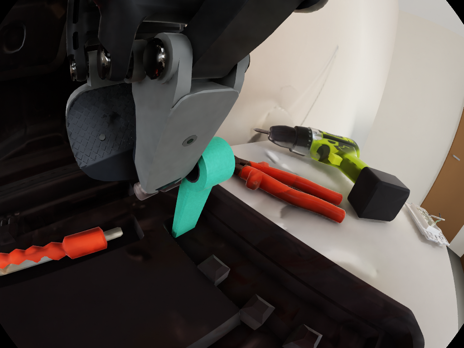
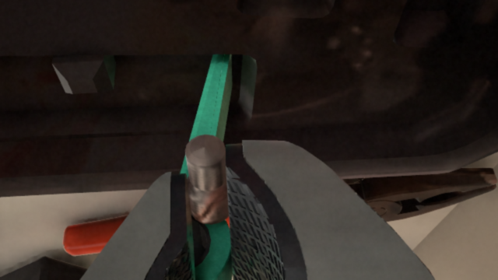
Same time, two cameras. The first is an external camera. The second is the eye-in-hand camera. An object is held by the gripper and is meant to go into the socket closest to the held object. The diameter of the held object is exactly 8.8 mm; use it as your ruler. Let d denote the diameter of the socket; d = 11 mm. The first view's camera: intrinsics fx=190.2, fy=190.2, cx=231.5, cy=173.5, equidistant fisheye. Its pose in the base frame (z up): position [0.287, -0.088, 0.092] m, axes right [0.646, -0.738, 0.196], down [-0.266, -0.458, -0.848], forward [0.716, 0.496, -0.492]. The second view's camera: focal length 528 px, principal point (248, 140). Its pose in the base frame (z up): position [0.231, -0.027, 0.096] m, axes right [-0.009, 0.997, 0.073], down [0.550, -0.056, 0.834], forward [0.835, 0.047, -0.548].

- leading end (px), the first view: (177, 174)
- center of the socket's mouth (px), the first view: (189, 167)
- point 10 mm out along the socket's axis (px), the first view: (168, 174)
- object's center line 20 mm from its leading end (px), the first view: (137, 192)
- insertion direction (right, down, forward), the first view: [0.65, -0.27, 0.72]
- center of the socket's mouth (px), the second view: (179, 242)
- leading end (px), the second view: (211, 207)
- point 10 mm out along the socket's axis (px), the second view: (173, 221)
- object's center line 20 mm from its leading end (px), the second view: (205, 148)
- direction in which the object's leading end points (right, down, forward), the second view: [0.00, 0.63, 0.78]
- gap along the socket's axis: 0.0008 m
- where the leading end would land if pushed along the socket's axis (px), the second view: (211, 209)
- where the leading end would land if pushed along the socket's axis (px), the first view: (179, 174)
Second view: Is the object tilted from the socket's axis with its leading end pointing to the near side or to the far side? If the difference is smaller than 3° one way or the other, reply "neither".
near side
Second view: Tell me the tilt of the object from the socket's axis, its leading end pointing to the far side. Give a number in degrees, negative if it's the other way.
-6
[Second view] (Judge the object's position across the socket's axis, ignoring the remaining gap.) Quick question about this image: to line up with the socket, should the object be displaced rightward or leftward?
It should be displaced leftward.
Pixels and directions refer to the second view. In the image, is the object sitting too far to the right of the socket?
Yes
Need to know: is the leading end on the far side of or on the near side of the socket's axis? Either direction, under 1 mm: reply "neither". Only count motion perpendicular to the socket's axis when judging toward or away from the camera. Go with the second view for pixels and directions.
far side
